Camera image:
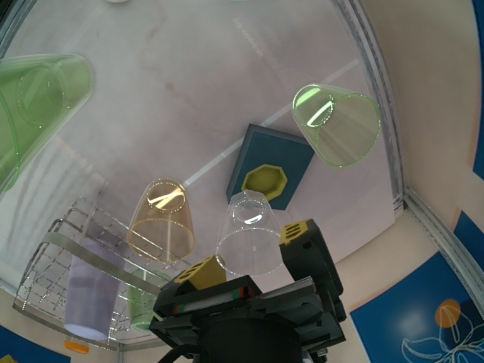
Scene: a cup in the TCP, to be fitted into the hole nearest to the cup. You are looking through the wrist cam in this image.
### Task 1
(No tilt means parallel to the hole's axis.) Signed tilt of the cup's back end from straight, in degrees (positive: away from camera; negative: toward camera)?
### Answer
-11°
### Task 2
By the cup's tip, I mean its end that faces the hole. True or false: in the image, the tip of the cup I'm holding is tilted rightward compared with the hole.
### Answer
True
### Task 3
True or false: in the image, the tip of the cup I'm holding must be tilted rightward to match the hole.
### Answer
False
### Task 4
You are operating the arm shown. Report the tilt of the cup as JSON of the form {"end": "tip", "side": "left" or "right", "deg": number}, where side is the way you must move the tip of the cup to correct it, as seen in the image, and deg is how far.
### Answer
{"end": "tip", "side": "left", "deg": 7}
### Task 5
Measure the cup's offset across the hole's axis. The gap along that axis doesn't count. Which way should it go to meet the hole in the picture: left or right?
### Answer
Right
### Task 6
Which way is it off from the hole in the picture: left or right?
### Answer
Left
